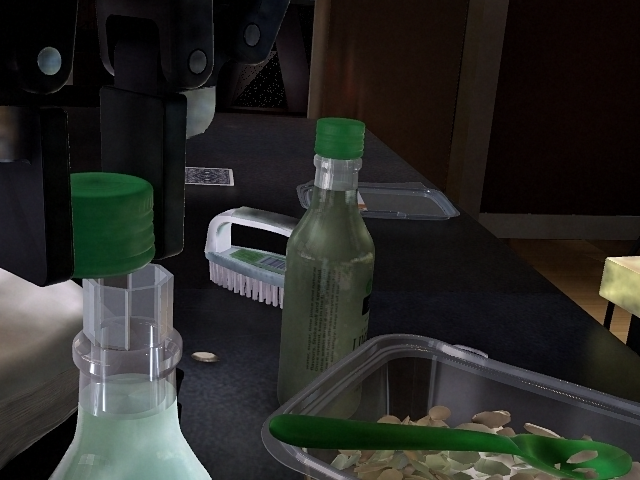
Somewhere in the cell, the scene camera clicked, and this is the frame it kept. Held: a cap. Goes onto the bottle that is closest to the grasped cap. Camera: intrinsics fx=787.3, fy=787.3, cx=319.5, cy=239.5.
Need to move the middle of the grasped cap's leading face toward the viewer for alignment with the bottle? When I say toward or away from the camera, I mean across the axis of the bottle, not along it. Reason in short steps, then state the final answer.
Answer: Leading end at (96, 261), bottle at (128, 275)
Gap along the axis ≈ 4.1 mm
Pushed straight on, it lands at (97, 278)
Its miss has a component of 2.8 px toward the viewer
Scale that way ≈ 1.55 px/mm
Offset = 2.8 / 1.55 = 1.8 mm
Final answer: No
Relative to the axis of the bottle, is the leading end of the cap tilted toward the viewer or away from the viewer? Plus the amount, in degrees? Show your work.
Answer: If it were straight, the cap would be seen about 71° from end-on
It's seen about 71° from end-on
Its top leans 71 - 71 = 0°
Final answer: 0°
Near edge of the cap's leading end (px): (95, 281)
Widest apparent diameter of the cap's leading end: 116 px
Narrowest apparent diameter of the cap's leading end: 37 px
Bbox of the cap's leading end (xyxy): [37, 244, 153, 281]
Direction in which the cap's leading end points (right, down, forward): [-0.06, 0.95, 0.30]
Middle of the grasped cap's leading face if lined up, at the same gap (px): (128, 258)
